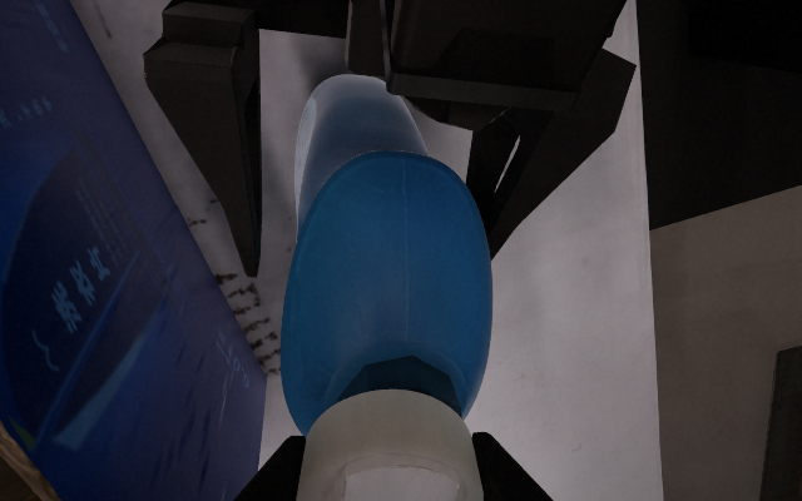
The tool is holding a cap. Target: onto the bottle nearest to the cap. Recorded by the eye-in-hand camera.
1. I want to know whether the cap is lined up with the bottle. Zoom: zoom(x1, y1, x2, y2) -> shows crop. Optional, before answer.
zoom(200, 161, 540, 501)
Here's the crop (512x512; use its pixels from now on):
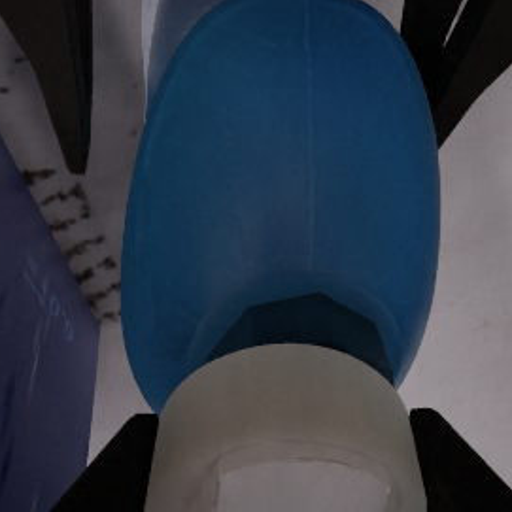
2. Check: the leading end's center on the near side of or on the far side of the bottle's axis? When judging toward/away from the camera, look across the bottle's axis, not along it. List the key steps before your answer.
Leading end at (284, 442), bottle at (307, 419)
Gap along the axis ≈ 8.4 mm
Pushed straight on, it lands at (276, 394)
Its miss has a component of 30.9 px to the near side
Scale that way ≈ 5.67 px/mm
Offset = 30.9 / 5.67 = 5.4 mm
So: near side
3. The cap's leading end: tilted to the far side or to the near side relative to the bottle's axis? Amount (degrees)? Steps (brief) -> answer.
Leading end at (284, 442)
10 mm back along its center line: (285, 510)
If it were straight, that would be at (295, 507)
The difference has a component of 1.0 px to the far side
At about 6.27 px/mm, that's 1.0 / 6.27 = 0.2 mm
Its rear end leans asin(0.2 / 10) = 1° that way, so its leading end points to the near side
So: 1 degree to the near side
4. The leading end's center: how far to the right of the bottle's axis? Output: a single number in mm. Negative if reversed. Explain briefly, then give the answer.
Leading end at (284, 442), bottle at (307, 419)
Gap along the axis ≈ 8.4 mm
Pushed straight on, it lands at (276, 394)
Its miss has a component of 26.5 px left
Scale that way ≈ 7.47 px/mm
Offset = 26.5 / 7.47 = 3.5 mm
So: -3.5
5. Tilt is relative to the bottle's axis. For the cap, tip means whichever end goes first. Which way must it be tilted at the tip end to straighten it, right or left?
left
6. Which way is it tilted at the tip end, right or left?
right
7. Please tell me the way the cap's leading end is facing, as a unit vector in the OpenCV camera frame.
[-0.04, -0.45, 0.89]
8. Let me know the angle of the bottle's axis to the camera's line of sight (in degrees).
44
